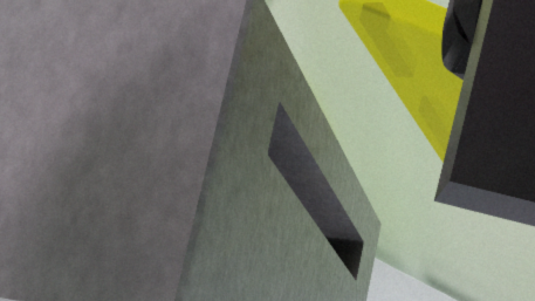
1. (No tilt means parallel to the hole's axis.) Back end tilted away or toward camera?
toward
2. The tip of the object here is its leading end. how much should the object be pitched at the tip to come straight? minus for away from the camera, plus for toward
+9°
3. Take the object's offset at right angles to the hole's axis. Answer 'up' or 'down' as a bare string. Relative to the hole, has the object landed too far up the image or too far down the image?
up
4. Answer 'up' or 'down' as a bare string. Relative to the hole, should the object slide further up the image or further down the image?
down
